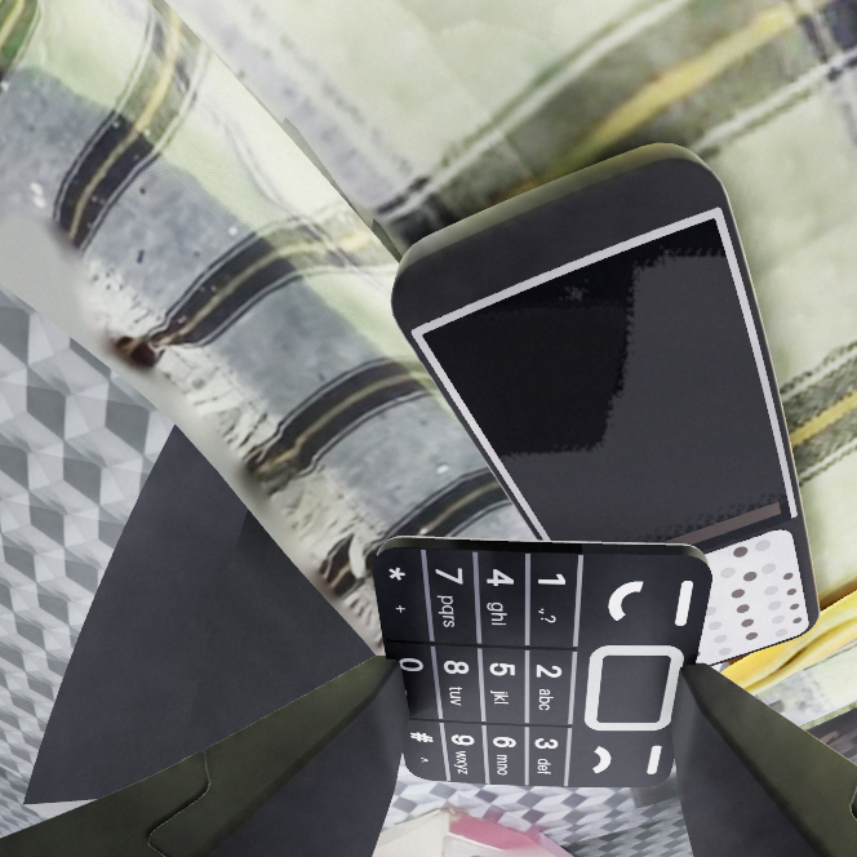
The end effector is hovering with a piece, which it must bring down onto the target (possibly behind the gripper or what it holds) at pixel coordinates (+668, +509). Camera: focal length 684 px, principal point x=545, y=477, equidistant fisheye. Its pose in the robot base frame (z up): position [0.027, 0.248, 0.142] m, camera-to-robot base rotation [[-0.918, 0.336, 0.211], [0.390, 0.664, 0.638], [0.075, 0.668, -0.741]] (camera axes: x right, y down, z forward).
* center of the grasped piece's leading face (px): x=540, y=675
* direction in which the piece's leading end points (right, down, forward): [0.02, -0.47, 0.88]
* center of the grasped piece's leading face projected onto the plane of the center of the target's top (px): x=526, y=506
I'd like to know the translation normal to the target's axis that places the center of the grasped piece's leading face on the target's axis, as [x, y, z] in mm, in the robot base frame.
[-22.5, 12.4, 0.0]
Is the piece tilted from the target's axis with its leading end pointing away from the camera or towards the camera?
away
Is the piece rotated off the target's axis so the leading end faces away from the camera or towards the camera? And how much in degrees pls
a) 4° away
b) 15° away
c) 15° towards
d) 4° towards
b
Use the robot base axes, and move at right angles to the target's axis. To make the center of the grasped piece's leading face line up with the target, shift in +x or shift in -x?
-x
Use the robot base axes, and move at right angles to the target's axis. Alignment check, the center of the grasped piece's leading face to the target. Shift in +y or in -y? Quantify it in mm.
12.4 mm +y
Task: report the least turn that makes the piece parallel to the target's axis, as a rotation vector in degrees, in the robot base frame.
[-15, 1, 0]
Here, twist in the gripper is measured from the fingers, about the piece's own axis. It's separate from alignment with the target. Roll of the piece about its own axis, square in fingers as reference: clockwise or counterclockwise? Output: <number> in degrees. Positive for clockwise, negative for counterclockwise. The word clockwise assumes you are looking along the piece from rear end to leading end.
1
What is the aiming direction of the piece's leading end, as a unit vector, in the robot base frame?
[0.01, 0.26, -0.97]
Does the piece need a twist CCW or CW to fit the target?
It needs a 25° twist CCW.
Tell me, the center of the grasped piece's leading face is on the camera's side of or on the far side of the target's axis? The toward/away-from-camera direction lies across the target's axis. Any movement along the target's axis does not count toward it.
camera's side
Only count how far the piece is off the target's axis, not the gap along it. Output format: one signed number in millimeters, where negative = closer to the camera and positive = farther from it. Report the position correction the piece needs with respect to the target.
7.3
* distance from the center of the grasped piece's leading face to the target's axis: 25.7 mm
